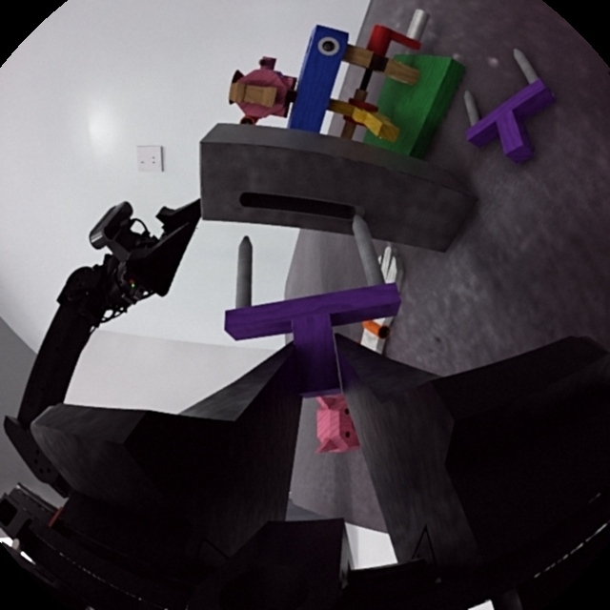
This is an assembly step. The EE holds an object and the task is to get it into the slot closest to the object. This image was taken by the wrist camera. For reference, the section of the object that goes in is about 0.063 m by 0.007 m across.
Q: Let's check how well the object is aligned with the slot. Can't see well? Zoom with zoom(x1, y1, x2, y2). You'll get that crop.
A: zoom(180, 140, 460, 420)
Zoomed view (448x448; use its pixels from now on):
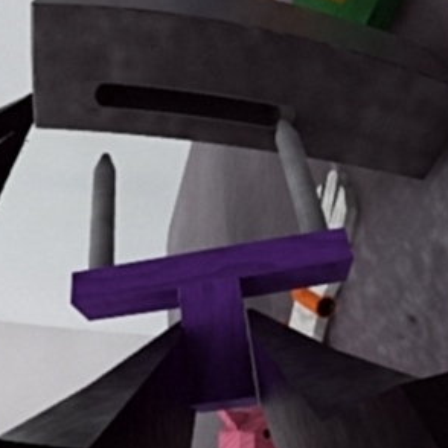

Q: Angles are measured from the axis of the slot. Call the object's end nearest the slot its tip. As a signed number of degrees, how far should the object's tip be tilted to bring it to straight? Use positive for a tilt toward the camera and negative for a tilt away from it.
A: -9.0°

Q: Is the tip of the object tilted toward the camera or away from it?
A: toward

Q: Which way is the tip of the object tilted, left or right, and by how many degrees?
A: Left, 1.8 degrees

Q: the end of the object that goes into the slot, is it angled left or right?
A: left

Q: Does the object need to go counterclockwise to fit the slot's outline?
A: No

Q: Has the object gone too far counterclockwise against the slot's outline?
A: Yes

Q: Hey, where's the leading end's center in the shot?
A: [192, 137]

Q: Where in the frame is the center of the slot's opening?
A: [190, 103]

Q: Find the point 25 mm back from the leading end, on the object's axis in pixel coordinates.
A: [200, 200]

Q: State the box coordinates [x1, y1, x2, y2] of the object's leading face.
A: [98, 117, 287, 159]

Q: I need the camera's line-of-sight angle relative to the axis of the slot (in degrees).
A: 30.5

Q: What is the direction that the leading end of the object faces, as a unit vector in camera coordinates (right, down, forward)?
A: [-0.10, -0.87, 0.48]

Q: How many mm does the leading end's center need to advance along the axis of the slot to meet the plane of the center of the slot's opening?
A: 19.2 mm

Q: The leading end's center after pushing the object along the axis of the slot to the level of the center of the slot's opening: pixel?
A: [190, 105]
